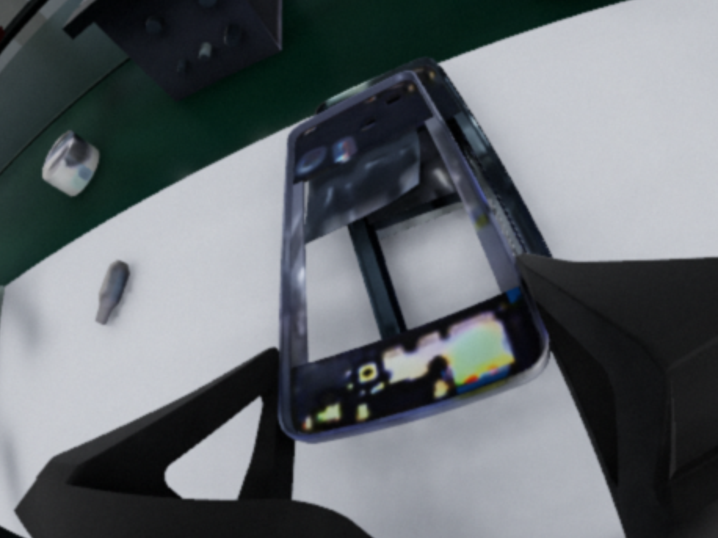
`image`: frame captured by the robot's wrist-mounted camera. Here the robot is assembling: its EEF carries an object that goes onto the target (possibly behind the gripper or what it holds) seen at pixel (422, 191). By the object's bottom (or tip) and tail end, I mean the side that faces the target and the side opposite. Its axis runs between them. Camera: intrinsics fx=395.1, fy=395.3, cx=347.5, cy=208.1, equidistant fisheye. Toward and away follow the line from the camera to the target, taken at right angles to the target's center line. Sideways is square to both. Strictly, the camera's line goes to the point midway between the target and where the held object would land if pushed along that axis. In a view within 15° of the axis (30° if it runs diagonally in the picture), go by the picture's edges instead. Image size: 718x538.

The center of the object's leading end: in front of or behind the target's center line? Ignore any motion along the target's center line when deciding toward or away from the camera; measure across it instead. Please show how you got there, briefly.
Bottom at (375, 208), target at (422, 191)
Gap along the axis ≈ 27.9 mm
Pushed straight on, it lands at (393, 235)
Its miss has a component of 24.7 px toward the viewer
Scale that way ≈ 1.95 px/mm
Offset = 24.7 / 1.95 = 12.7 mm
Answer: In front

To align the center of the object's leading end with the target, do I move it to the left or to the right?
Right

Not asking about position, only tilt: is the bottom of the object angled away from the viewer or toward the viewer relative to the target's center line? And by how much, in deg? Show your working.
Bottom at (375, 208)
10 mm back along its center line: (363, 191)
If it were straight, that would be at (366, 196)
The difference has a component of 7.0 px away from the viewer
At about 2.28 px/mm, that's 7.0 / 2.28 = 3.1 mm
Its tail end leans asin(3.1 / 10) = 18° that way, so its bottom points toward the viewer
Answer: Toward, 18 degrees

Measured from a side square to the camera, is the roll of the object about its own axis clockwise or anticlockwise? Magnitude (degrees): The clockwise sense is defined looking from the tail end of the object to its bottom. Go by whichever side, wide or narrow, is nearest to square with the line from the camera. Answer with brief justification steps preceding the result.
Across its bottom, its midline runs from (291, 245) to (467, 166)
Square to the camera, that would run from (293, 263) to (456, 152)
So it's rolled about 15° clockwise
Answer: Clockwise, 15 degrees

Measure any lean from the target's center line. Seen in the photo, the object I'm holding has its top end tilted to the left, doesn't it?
Yes

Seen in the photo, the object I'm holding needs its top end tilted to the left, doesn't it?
No

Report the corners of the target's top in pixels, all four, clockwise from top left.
(311, 108), (430, 53), (583, 323), (398, 399)

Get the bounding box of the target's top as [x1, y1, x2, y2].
[311, 53, 583, 399]

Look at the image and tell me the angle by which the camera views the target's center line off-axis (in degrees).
30 degrees

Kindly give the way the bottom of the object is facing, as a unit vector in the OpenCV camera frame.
[0.47, 0.63, 0.62]

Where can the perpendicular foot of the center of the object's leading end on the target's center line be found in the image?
(408, 159)
